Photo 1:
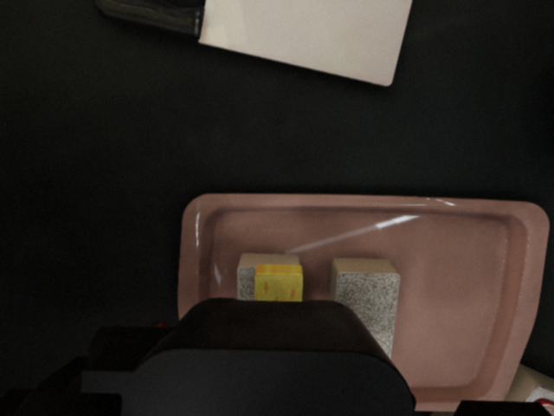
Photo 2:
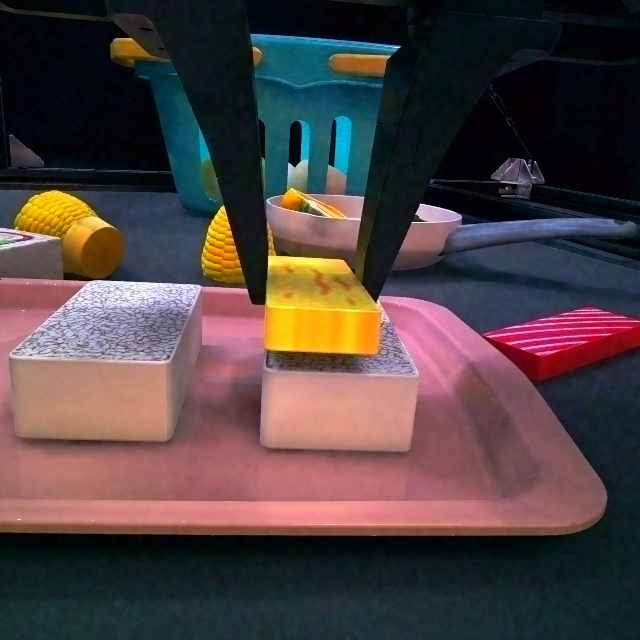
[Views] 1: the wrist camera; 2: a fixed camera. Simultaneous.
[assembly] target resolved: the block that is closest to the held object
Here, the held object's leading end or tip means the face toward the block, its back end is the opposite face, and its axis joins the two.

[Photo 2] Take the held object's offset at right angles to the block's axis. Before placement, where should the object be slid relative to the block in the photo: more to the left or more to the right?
It should be slid more to the right.
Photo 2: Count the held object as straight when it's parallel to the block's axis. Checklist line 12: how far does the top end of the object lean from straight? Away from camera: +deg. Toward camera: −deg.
4°
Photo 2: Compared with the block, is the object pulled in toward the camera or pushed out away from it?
Pulled in
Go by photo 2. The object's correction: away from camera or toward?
Away from the camera.
